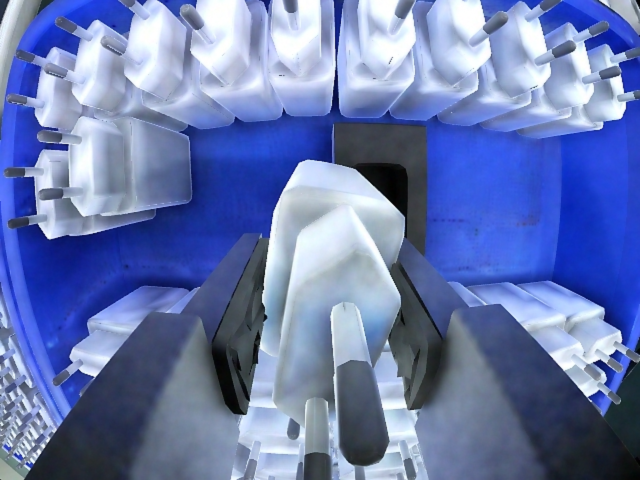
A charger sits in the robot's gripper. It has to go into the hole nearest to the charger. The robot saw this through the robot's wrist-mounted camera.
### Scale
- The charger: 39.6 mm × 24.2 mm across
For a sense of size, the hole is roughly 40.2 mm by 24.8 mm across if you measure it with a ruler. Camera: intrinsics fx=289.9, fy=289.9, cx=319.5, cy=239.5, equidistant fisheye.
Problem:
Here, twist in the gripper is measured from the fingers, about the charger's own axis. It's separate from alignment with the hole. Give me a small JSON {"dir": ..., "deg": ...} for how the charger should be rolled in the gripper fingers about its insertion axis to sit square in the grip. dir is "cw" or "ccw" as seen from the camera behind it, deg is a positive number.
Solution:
{"dir": "ccw", "deg": 12.0}

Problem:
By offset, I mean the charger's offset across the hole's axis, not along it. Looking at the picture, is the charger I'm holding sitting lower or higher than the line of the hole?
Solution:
lower

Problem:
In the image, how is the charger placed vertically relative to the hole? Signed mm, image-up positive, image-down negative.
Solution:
-1 mm

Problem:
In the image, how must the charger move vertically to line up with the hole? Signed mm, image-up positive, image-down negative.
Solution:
+1 mm

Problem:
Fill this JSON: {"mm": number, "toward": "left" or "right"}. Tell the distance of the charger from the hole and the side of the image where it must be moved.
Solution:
{"mm": 24, "toward": "right"}

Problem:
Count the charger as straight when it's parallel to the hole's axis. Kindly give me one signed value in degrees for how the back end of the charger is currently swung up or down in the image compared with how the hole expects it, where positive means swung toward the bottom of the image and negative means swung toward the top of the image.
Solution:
+10.3°

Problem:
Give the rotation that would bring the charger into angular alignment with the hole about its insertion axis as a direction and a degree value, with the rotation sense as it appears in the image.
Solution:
anticlockwise 12.0 deg

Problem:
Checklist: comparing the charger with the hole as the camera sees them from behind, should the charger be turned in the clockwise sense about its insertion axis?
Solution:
No
